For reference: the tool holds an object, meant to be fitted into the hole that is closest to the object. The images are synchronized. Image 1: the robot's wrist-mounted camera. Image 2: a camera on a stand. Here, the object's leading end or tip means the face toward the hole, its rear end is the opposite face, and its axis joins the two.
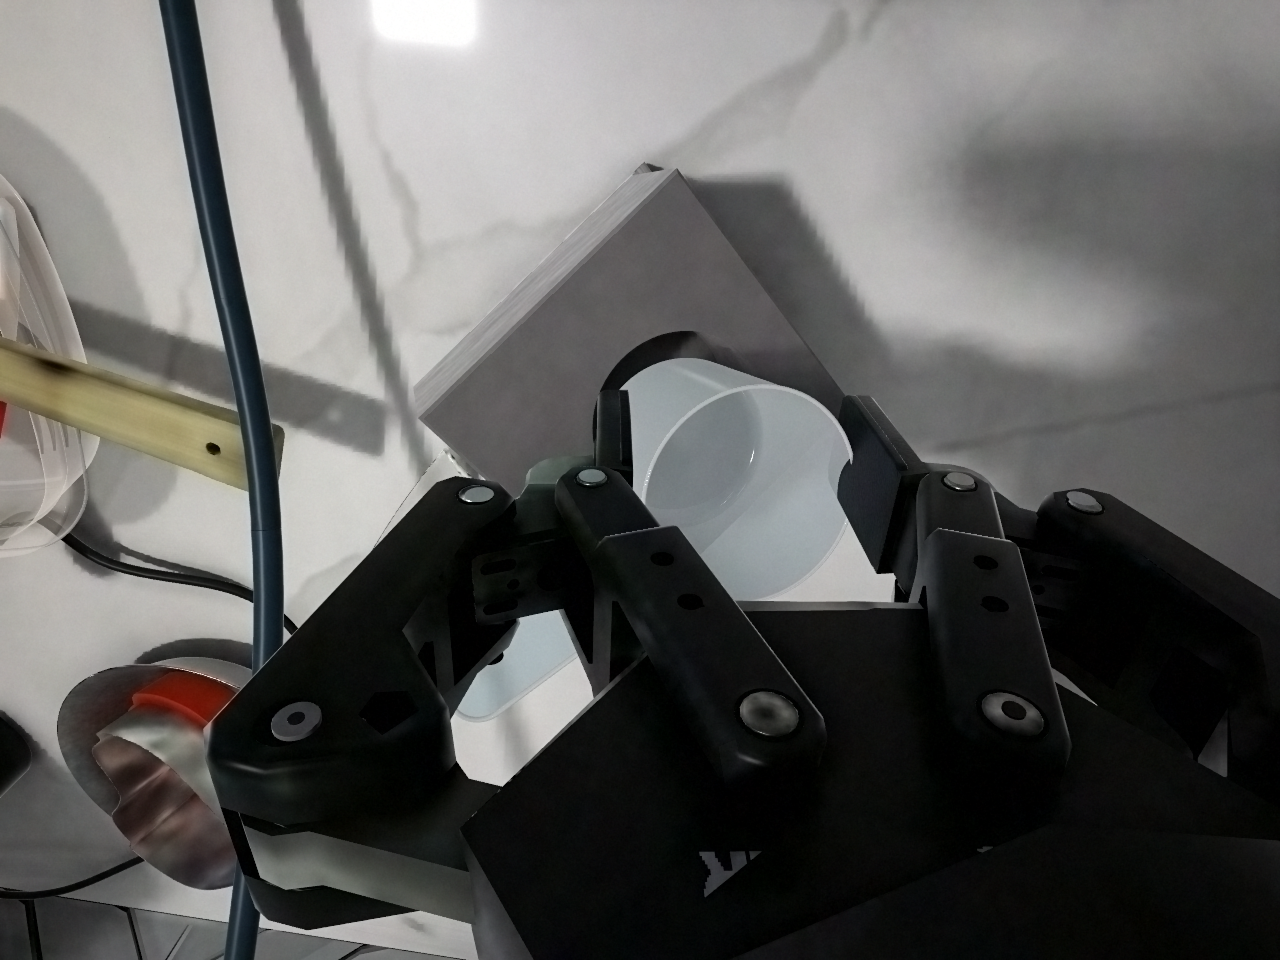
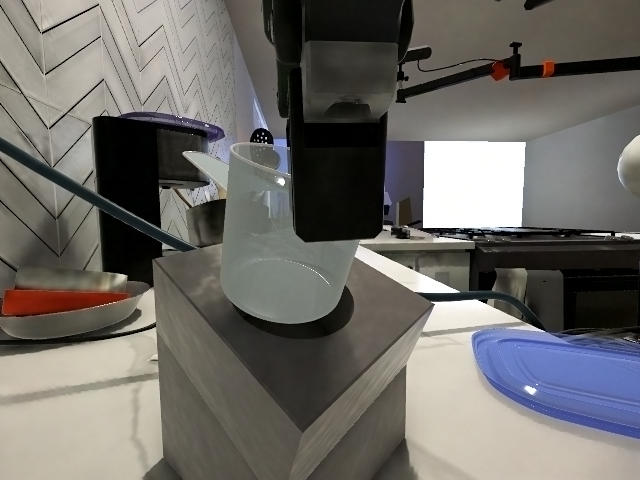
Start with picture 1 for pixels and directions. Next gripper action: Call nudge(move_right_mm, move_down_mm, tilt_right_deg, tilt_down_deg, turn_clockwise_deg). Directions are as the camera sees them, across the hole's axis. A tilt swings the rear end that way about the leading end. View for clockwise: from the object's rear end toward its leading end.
nudge(1.2, -5.0, 1, 1, 0)
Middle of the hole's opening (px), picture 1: (681, 423)
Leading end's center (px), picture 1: (678, 443)
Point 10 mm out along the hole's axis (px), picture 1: (695, 432)
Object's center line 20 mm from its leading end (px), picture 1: (705, 463)
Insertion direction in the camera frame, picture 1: [-0.30, -0.31, 0.90]
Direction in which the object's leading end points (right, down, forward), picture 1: [-0.27, -0.29, 0.92]
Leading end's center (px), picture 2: (281, 285)
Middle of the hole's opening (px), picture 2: (294, 291)
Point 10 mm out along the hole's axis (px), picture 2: (298, 270)
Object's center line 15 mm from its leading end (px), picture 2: (288, 251)
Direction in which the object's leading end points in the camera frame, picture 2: [-0.23, 0.89, 0.40]
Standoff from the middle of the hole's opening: 1 mm
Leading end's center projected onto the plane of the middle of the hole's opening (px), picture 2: (281, 288)
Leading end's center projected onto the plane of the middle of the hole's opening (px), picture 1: (676, 442)

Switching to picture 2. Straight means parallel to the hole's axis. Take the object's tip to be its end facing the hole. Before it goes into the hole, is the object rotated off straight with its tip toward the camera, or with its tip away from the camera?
It's rotated with its tip toward the camera.

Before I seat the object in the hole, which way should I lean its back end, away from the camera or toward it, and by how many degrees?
Toward the camera, by 2 degrees.

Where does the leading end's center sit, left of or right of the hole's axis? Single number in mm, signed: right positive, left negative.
-5
